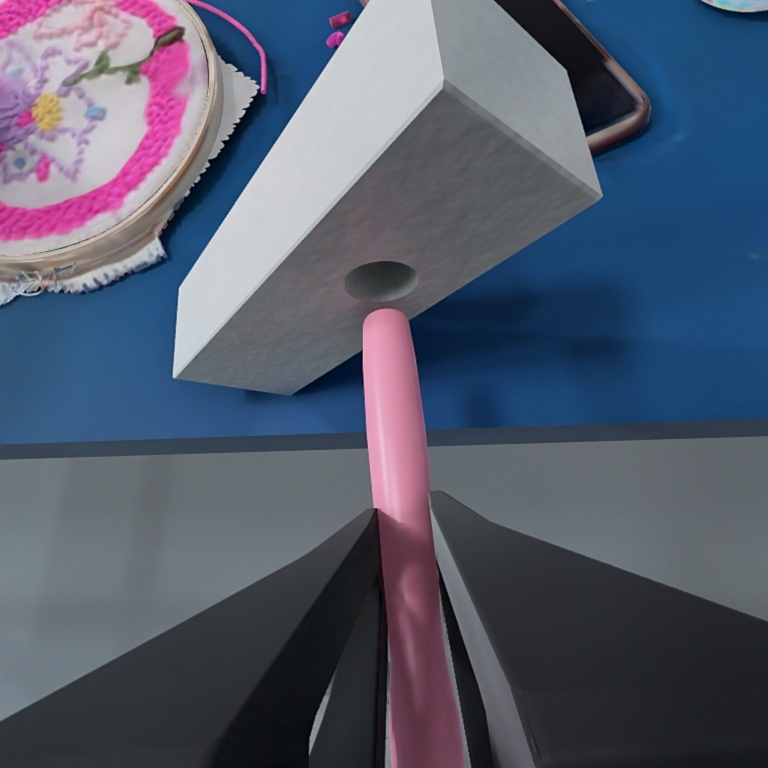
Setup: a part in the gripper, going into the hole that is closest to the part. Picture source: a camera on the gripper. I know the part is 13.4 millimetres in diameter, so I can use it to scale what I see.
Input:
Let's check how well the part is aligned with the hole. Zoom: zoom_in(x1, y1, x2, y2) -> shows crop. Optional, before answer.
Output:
zoom_in(190, 160, 550, 520)
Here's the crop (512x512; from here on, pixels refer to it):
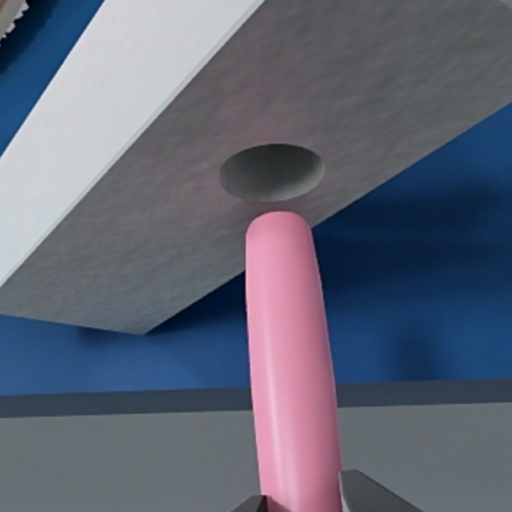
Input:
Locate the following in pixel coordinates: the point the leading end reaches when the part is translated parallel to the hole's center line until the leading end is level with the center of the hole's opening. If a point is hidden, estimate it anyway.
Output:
[276, 207]
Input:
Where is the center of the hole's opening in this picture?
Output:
[271, 174]
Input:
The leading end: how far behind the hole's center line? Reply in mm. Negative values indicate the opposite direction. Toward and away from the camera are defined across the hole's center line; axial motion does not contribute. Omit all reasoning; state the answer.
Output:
+11
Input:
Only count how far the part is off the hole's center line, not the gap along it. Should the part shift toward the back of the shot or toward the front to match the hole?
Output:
Toward the front
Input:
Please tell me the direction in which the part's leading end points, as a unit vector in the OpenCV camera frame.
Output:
[-0.08, -0.91, 0.41]
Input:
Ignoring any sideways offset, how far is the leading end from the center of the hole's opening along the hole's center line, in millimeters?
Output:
4 mm
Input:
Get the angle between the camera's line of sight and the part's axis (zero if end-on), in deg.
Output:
58°
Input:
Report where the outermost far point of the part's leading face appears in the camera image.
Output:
[279, 244]
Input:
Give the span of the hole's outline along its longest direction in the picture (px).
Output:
108 px
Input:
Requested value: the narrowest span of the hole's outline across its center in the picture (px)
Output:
58 px
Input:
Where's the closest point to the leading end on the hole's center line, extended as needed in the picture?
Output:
[273, 196]
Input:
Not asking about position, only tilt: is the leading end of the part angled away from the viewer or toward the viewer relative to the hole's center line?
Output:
Away
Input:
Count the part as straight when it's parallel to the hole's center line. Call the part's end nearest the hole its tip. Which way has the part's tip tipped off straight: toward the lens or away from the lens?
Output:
Away from the lens, by 5°.
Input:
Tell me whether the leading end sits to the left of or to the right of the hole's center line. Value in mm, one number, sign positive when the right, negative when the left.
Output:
0
